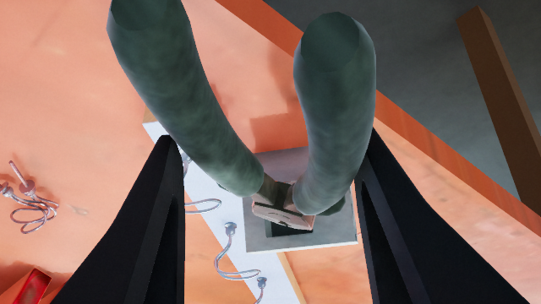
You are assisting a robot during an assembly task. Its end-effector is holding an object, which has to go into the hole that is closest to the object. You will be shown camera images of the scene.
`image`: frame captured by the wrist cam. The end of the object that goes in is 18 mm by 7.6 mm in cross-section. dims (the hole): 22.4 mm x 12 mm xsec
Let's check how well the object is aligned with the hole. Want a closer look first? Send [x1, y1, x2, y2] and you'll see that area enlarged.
[230, 160, 340, 270]
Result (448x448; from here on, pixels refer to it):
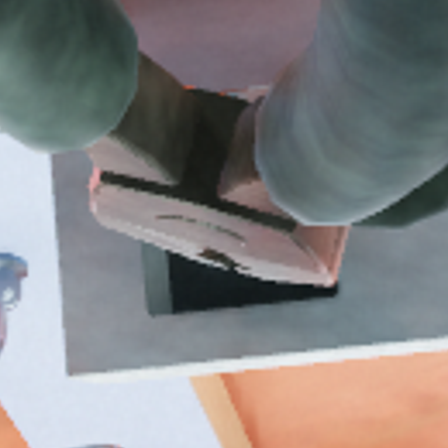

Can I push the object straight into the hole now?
Not yet. Swing the object's back end 7° to the left and 4° toward the bottom of the picture, pivoting on its leading end. Turn it 21° anticlockwise, as seen from its back end. Then push it straight in.

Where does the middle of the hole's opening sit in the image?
(237, 254)

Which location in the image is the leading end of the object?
(239, 252)

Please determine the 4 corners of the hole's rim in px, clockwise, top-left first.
(138, 214), (328, 192), (340, 296), (147, 317)

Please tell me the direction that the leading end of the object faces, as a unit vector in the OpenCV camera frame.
[0.08, 0.30, 0.95]

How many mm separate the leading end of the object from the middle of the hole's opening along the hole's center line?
Hard to tell when looking along the axis: probably 0 to 20 mm. A side view would help.

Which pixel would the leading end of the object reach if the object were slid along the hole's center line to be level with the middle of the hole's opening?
(241, 253)

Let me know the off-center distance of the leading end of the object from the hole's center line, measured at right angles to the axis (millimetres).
0
